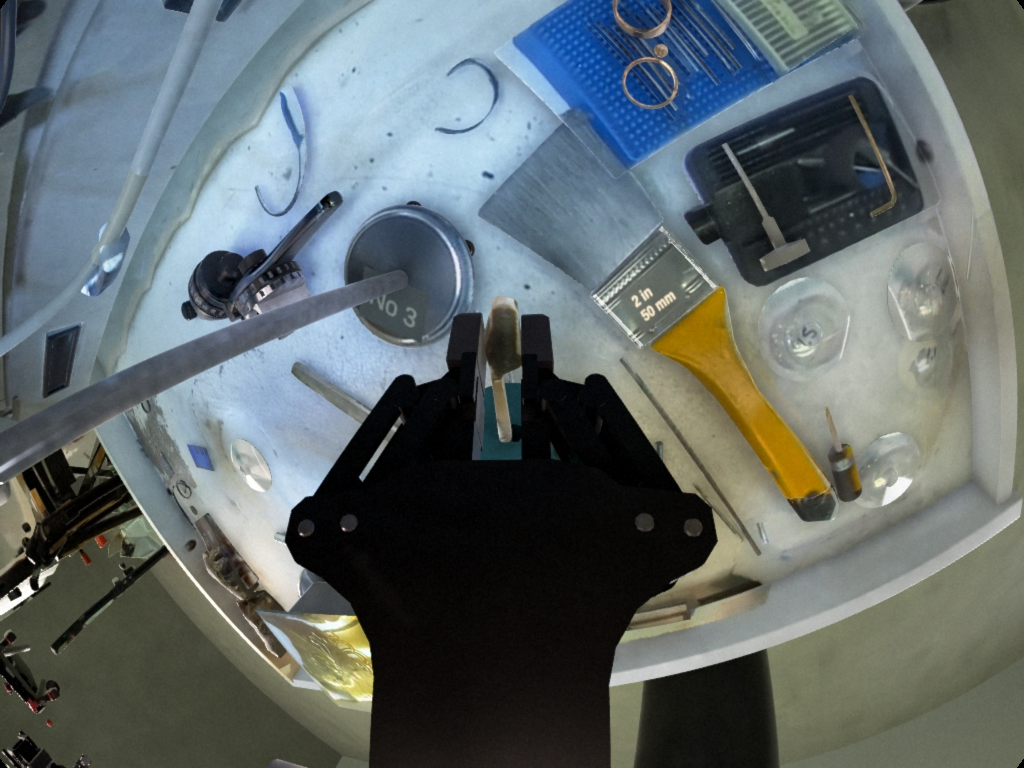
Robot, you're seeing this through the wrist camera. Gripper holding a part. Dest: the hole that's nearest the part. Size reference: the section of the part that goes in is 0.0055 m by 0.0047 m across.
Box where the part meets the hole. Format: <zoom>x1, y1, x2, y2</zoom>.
<zoom>460, 360, 560, 460</zoom>
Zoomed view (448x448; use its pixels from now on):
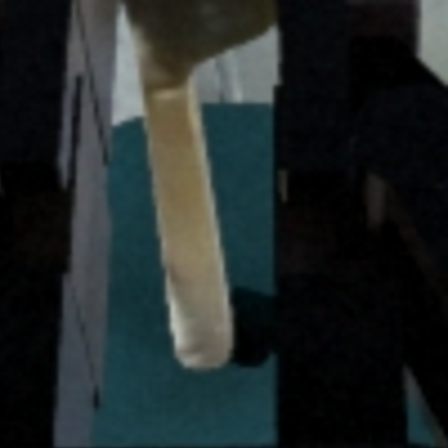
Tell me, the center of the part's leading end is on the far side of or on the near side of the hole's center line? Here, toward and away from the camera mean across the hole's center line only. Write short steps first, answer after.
Leading end at [205, 346], hole at [238, 325]
Gap along the axis ≈ 0.4 mm
Pushed straight in, it lands at [205, 349]
Its miss has a component of 23.6 px to the near side
Scale that way ≈ 9.71 px/mm
Offset = 23.6 / 9.71 = 2.4 mm
Final answer: near side
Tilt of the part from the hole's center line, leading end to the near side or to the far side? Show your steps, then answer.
Leading end at [205, 346]
30 mm back along its center line: [174, 121]
If it were straight, that would be at [202, 134]
The difference has a component of 14.5 px to the far side
At about 10.57 px/mm, that's 14.5 / 10.57 = 1.4 mm
Its back end leans asin(1.4 / 30) = 3° that way, so its leading end points to the near side
Final answer: near side
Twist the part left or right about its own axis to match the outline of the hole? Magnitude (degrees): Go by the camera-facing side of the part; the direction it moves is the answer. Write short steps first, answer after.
Across its leading end, its midline runs from [179, 347] to [230, 345]
Matched to the hole, that would run from [180, 341] to [229, 352]
So it's rolled about 18° right
Final answer: left, 18°
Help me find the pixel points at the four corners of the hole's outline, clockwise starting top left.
[213, 279], [289, 299], [263, 372], [186, 351]
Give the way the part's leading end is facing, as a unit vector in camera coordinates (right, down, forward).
[0.07, 0.66, 0.75]
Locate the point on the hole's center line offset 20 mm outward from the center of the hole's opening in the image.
[240, 191]
